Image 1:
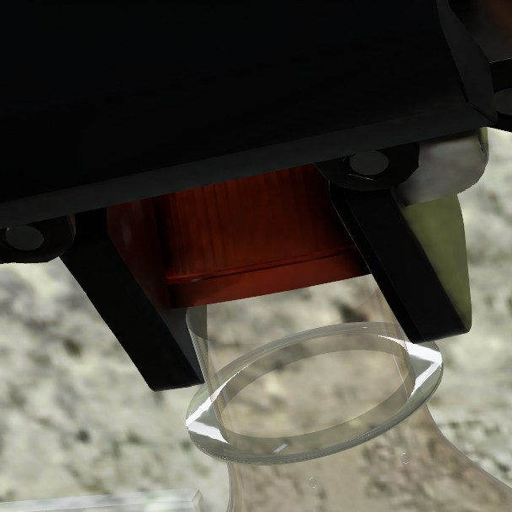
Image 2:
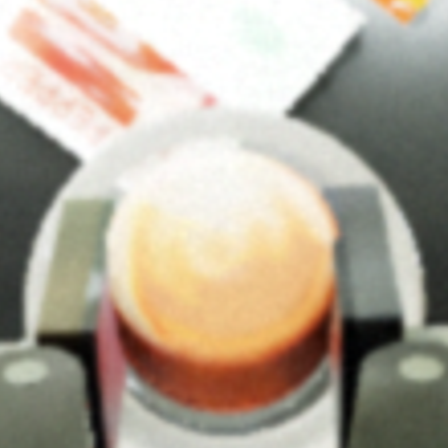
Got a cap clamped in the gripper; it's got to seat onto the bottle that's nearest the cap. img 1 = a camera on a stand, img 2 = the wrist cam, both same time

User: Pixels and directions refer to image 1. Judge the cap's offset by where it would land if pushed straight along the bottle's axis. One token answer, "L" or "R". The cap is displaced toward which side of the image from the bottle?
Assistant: R
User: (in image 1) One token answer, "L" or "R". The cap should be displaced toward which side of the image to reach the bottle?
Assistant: L
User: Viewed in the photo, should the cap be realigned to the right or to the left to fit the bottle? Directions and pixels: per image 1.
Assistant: Left
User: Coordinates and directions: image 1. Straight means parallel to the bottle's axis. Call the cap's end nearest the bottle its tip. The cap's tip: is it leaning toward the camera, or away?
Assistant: toward
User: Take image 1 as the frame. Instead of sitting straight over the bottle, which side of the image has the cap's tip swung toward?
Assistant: Left
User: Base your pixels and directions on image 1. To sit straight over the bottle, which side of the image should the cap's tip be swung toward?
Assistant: Right
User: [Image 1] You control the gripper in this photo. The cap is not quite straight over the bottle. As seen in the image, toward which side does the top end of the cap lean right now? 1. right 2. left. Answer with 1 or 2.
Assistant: 1
